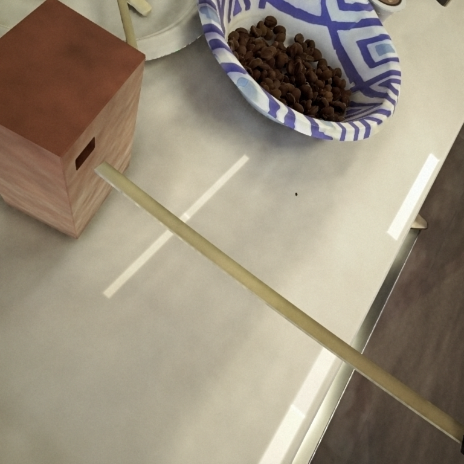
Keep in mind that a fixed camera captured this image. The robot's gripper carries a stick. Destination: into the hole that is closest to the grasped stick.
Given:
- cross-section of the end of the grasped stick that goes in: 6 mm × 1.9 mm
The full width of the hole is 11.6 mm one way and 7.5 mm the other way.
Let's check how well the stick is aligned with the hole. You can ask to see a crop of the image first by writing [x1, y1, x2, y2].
[50, 100, 180, 230]
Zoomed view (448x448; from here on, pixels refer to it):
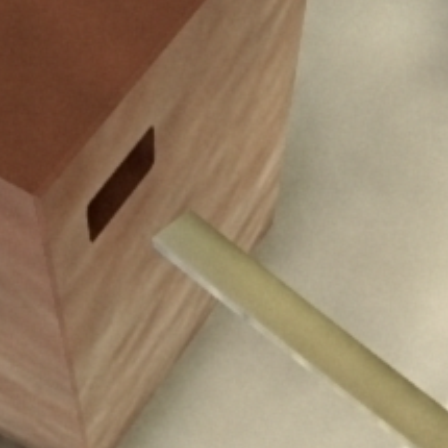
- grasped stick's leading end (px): (171, 228)
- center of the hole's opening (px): (122, 184)
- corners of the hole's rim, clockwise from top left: (153, 122), (154, 164), (90, 245), (85, 207)
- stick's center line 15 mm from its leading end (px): (289, 311)
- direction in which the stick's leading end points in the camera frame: [-0.81, -0.57, 0.07]
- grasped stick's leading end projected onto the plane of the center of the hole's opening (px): (119, 199)
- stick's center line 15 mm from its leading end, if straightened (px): (305, 302)
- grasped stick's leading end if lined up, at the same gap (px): (174, 213)
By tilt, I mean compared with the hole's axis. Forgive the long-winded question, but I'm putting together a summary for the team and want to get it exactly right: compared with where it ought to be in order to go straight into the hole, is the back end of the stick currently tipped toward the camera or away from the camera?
Toward
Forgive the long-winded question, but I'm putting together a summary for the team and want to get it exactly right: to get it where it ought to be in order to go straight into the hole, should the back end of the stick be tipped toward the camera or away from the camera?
Away
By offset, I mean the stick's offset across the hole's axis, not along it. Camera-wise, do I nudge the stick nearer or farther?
nearer
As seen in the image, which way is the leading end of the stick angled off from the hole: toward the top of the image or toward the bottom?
top
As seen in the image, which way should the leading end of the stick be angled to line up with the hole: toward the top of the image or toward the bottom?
bottom
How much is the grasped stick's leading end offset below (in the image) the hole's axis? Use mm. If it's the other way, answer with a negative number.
1.4
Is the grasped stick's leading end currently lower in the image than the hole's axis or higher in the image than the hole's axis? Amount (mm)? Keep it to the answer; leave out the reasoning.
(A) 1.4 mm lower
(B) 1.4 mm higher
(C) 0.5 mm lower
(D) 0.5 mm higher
A
